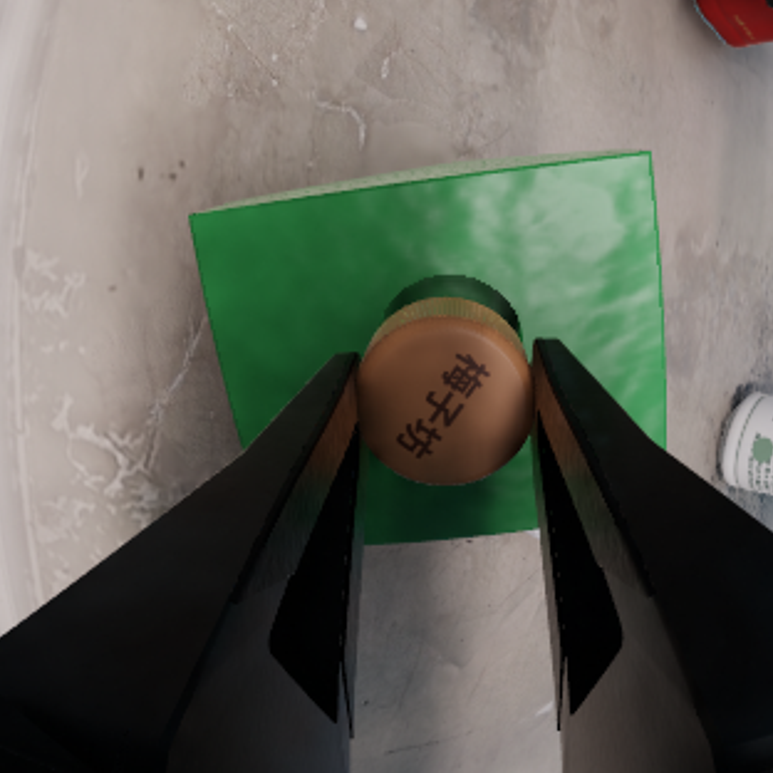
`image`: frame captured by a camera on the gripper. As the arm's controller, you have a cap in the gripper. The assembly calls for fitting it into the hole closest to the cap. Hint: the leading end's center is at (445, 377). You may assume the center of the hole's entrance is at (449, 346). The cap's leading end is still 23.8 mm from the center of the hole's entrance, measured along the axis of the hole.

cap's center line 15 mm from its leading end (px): (444, 408)
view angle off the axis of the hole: 19.5 degrees
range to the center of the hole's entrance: 13.2 cm
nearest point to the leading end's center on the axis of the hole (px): (447, 389)
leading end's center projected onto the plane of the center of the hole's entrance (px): (448, 336)
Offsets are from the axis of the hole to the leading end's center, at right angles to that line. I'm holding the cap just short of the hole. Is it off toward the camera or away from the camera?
It's off toward the camera.
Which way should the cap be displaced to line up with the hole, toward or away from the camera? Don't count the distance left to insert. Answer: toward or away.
away
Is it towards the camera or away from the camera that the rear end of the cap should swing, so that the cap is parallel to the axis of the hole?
away
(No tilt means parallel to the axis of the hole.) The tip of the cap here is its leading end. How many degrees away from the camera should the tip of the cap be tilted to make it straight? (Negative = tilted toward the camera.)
-3.6°
